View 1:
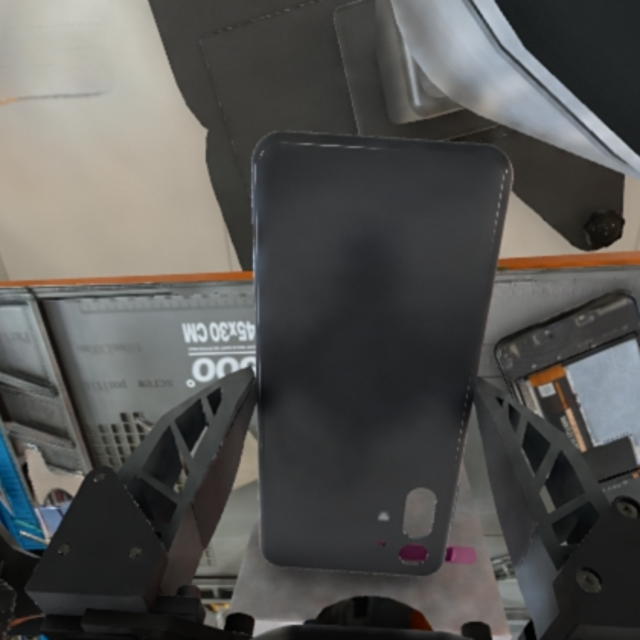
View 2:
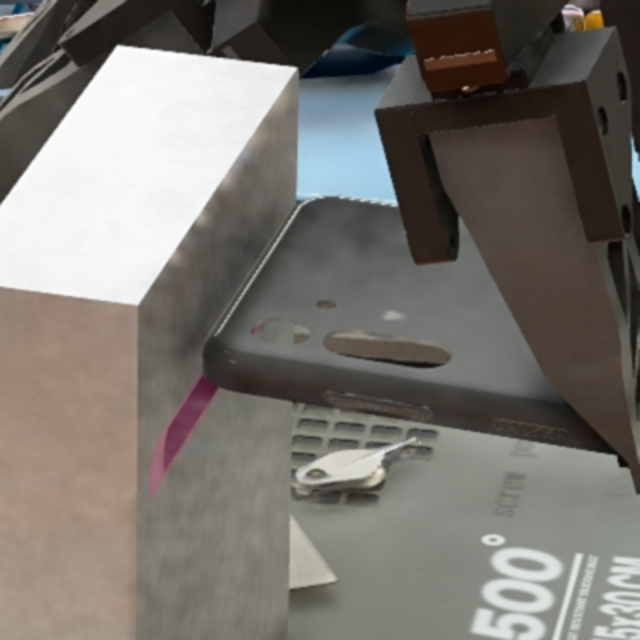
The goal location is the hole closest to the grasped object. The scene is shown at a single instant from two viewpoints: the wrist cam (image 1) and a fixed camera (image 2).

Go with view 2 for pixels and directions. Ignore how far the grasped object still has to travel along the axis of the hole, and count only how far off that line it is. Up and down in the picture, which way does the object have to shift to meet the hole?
Down

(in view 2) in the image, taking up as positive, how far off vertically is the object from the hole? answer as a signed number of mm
+16 mm

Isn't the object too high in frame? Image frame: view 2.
Yes
